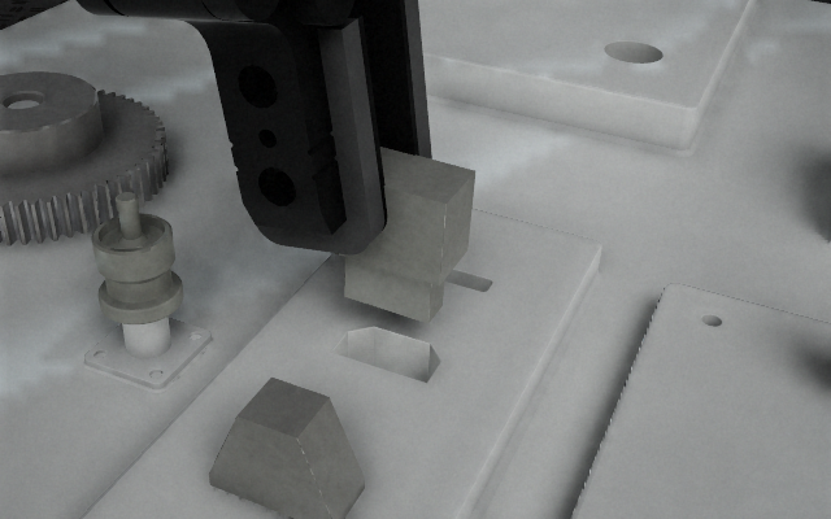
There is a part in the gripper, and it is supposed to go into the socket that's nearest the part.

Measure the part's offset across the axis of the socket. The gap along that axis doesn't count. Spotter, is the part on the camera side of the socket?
No
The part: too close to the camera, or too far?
Too far
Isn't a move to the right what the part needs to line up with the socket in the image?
No
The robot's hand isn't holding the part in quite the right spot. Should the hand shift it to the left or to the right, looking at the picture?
It should shift it to the left.
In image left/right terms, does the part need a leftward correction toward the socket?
Yes
